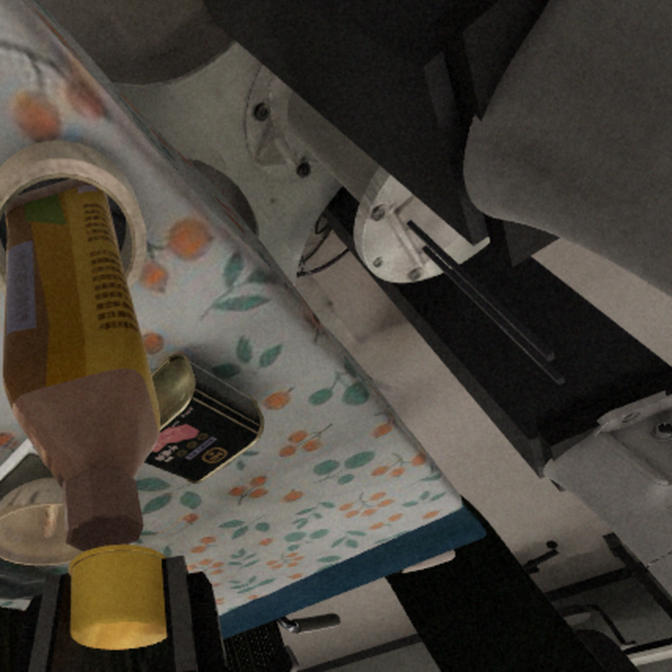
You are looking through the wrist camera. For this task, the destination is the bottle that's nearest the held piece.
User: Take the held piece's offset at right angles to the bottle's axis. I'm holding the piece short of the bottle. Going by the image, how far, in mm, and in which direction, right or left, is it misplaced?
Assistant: 3.1 mm, right
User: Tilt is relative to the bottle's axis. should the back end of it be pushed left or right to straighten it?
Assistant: right
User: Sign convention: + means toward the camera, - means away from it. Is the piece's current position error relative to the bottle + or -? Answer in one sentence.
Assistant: The error is -.
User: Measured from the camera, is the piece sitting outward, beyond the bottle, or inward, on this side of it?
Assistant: Outward
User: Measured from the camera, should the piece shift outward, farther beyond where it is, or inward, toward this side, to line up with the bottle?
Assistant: Inward
